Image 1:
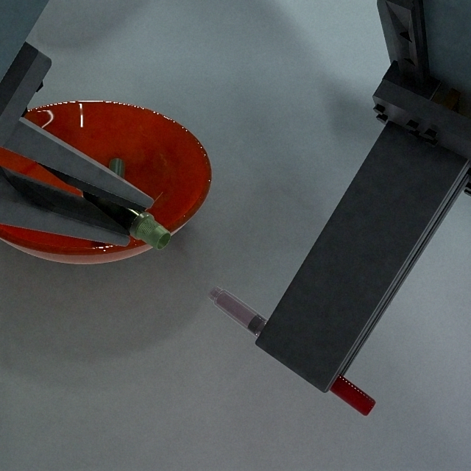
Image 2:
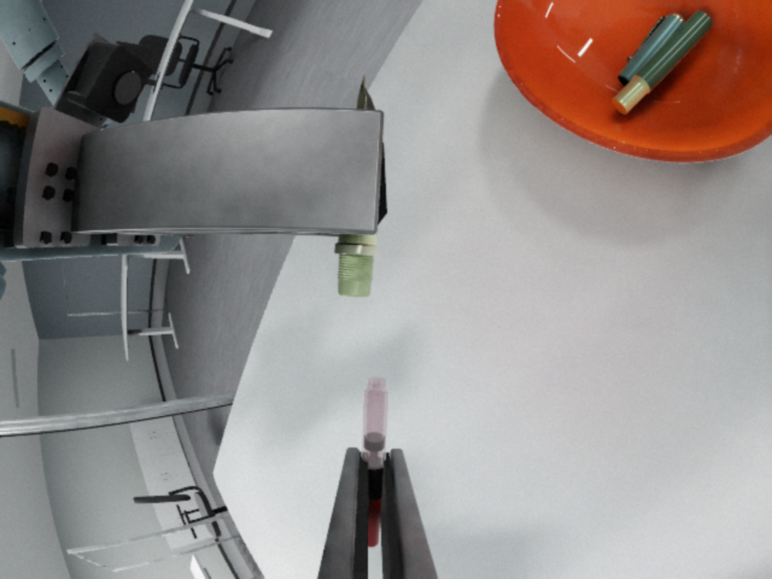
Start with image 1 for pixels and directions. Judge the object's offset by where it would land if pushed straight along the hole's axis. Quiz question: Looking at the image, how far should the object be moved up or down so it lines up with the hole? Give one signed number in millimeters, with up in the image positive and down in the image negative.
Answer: +5 mm
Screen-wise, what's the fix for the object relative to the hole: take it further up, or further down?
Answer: Take it further up on the screen.
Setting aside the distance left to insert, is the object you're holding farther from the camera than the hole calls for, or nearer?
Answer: Farther
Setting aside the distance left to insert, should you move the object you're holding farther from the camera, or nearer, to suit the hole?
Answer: Nearer
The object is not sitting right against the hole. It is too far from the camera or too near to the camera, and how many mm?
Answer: Too far from the camera, by 8 mm.
